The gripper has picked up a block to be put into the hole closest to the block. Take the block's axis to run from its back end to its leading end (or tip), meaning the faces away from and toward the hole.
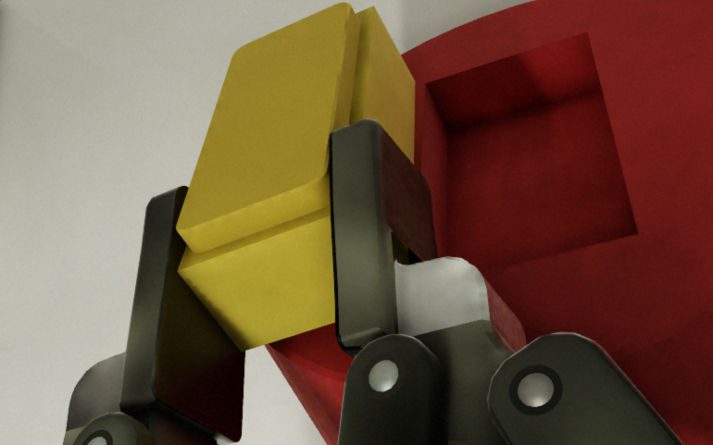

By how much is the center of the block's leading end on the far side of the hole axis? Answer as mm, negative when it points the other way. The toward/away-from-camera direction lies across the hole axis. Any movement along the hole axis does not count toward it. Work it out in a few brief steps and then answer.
Leading end at [335, 202], hole at [511, 144]
Gap along the axis ≈ 7.7 mm
Pushed straight in, it lands at [351, 233]
Its miss has a component of 14.9 px nearer to the camera
Scale that way ≈ 2.91 px/mm
Offset = 14.9 / 2.91 = 5.1 mm
=> -5.1
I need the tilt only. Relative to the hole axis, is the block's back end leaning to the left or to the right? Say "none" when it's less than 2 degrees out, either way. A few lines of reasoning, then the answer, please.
Leading end at [335, 202]
20 mm back along its center line: [281, 119]
If it were straight, that would be at [289, 115]
The difference has a component of 8.4 px to the left
At about 5.72 px/mm, that's 8.4 / 5.72 = 1.5 mm
Its back end leans asin(1.5 / 20) = 4° that way, so its leading end points to the right
=> left
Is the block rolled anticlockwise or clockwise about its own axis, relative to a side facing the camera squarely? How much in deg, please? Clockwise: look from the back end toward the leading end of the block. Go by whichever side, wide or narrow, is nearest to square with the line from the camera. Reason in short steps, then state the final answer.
Across its leading end, its midline runs from [261, 229] to [413, 173]
Square to the camera, that would run from [262, 249] to [407, 155]
So it's rolled about 24° clockwise
=> clockwise, 24 degrees
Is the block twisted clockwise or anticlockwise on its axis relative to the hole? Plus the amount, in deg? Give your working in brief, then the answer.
Across its leading end, its midline runs from [261, 229] to [413, 173]
Matched to the hole, that would run from [261, 228] to [413, 174]
So it's rolled about 1° anticlockwise
=> anticlockwise, 1 degree
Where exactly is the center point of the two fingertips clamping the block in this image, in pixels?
[290, 187]
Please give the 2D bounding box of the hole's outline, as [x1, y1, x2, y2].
[415, 31, 638, 289]
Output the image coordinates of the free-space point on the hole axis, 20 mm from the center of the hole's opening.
[476, 56]
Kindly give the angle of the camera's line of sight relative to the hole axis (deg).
57 degrees
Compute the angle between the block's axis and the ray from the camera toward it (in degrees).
59 degrees
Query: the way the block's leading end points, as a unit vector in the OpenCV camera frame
[0.47, 0.75, 0.47]
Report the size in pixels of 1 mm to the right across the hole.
5.4
